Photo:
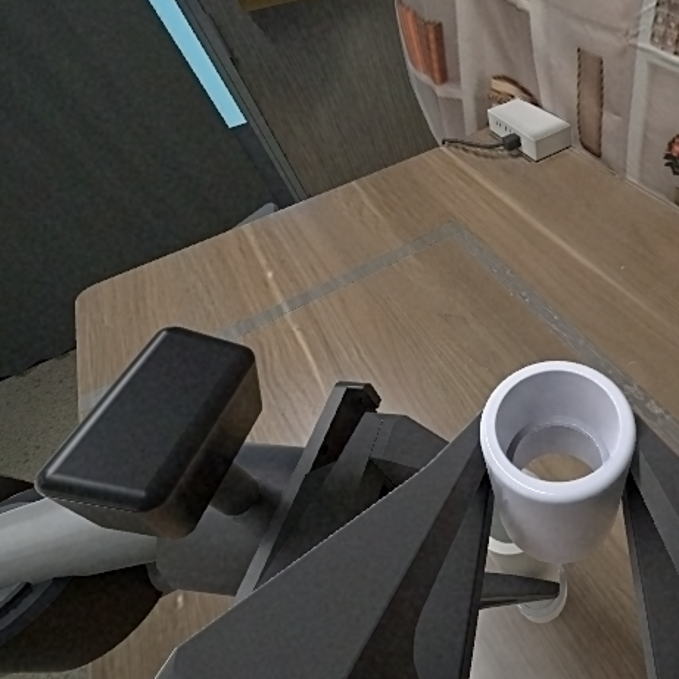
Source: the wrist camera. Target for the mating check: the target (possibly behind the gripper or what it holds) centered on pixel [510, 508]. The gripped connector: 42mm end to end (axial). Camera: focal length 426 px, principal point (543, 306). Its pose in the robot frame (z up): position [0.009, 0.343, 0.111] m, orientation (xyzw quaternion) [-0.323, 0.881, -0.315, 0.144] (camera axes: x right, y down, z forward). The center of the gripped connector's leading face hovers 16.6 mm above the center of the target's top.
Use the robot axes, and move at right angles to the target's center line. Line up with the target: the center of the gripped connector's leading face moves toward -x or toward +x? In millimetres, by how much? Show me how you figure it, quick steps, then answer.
Move to the right ≈ -14.2 mm, along [-0.56, -0.83, 0.00]
Move further from the camera ≈ 5.8 mm, along [0.83, -0.56, 0.00]
x: -14.2 × -0.56 + 5.8 × 0.83 = 12.8 mm
=> +x, 12.8 mm
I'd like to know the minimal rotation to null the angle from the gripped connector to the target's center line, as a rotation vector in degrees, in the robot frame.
[-4, -2, 0]
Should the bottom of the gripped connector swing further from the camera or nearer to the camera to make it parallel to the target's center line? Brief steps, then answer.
If it were straight, the gripped connector would be seen about 16° from end-on
It's seen about 21° from end-on
Its top leans 21 - 16 = 5° further from the camera, so its bottom points nearer to the camera
=> further
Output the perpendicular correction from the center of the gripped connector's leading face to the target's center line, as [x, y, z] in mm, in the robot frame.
[12.8, 8.5, 0.0]
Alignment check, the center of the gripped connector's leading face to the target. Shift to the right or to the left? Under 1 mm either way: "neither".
left
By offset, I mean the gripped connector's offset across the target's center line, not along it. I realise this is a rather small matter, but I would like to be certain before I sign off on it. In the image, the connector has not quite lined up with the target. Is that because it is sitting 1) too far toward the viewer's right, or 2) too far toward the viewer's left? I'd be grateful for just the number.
1
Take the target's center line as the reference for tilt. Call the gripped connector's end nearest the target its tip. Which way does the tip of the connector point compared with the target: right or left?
Left
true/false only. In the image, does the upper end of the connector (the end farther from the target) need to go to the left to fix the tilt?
true
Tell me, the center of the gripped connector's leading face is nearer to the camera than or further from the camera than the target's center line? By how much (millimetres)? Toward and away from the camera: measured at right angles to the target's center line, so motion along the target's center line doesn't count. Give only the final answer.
nearer, 5.8 mm
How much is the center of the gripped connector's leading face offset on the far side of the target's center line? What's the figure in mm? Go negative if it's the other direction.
-5.8
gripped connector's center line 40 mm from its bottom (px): (557, 425)
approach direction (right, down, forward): [0.05, 0.65, 0.76]
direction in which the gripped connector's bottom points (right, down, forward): [0.03, 0.71, 0.71]
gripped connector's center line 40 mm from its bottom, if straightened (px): (553, 439)
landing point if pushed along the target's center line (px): (559, 514)
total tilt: 5°
